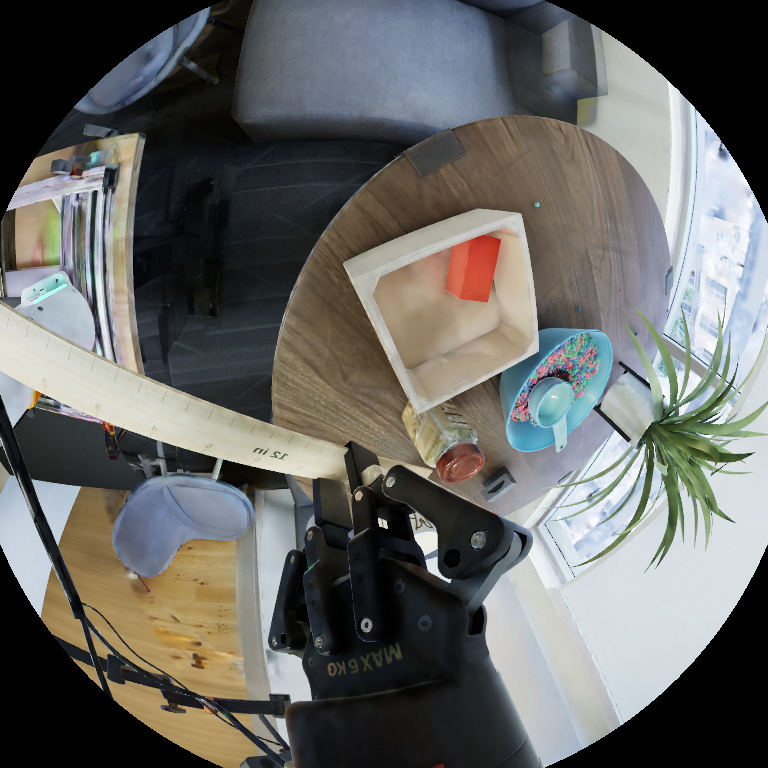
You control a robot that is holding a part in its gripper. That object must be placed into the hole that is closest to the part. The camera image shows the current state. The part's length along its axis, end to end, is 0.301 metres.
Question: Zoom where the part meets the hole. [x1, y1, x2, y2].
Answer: [350, 400, 520, 570]
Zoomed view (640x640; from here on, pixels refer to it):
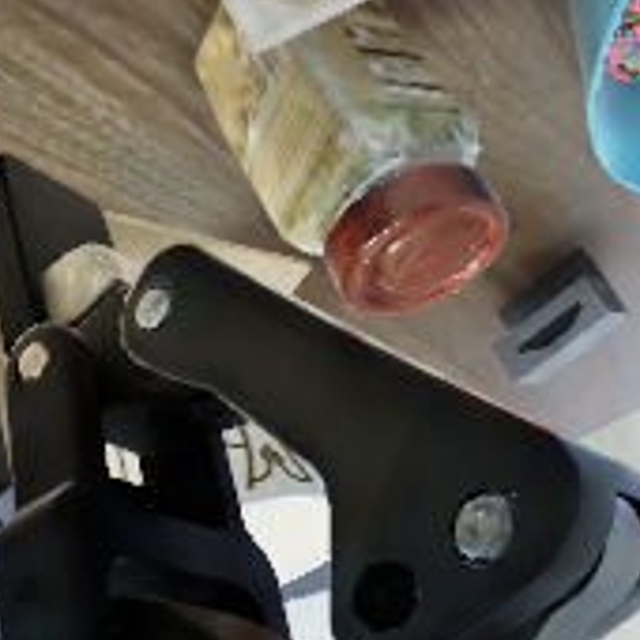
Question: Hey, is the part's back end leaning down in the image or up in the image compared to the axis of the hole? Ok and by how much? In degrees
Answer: Unclear from this view: somewhere between 11° up and 38° down. A closer look or another angle would help.
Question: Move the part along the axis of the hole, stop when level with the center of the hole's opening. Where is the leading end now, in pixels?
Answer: (549, 342)
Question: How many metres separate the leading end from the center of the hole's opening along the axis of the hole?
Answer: Unclear from nearly end-on: probably 0.2320 to 0.2810 m. A side view would help.
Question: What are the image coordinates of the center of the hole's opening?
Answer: (552, 332)
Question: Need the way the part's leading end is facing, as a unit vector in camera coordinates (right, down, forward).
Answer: [0.59, 0.35, 0.73]
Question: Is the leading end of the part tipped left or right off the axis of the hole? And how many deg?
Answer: Unclear from this view: probably between 41° left and 8° right. A closer look or another angle would help.
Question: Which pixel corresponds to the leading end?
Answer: (261, 307)
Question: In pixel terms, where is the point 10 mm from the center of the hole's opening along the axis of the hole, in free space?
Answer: (546, 331)
